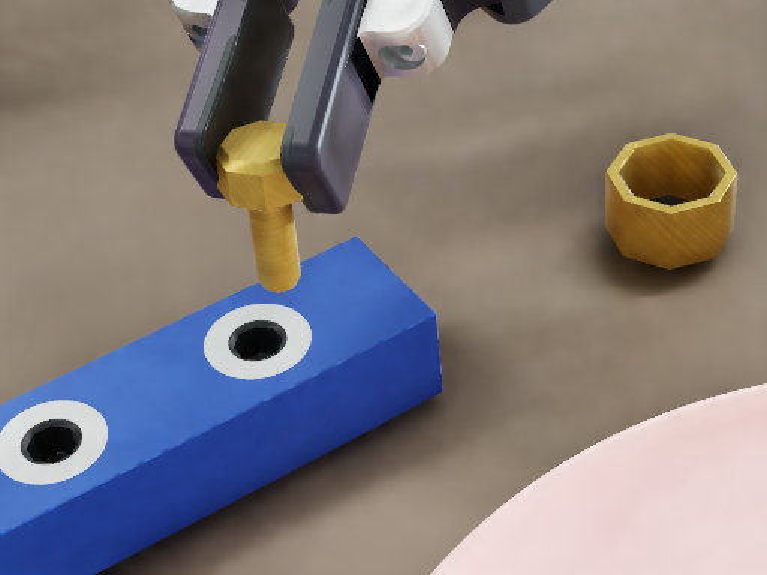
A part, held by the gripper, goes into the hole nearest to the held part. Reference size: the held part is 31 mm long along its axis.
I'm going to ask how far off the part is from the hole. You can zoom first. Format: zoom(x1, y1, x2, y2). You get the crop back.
zoom(100, 150, 420, 470)
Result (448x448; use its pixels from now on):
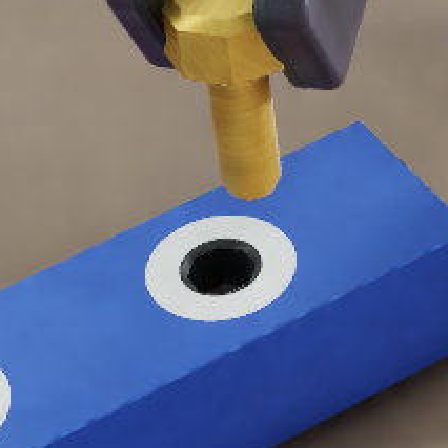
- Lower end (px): x=252, y=187
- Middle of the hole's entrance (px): x=220, y=267
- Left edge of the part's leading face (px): x=224, y=191
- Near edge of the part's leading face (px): x=255, y=203
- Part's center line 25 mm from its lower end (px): x=230, y=27
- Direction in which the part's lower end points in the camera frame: [0.07, 0.80, 0.60]
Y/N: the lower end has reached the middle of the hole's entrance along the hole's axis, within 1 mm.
No
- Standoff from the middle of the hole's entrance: 1.94 cm
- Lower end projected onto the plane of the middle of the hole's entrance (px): x=270, y=292
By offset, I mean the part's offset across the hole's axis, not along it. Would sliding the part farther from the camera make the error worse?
No
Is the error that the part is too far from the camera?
No
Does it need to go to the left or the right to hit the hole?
left
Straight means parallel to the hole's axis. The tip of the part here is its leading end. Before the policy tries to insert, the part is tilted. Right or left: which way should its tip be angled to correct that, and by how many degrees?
Right, 1.6 degrees
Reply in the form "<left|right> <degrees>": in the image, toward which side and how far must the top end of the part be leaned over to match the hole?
left 1.6
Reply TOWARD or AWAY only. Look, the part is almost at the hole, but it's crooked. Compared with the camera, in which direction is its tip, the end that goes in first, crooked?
TOWARD
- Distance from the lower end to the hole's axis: 0.90 cm
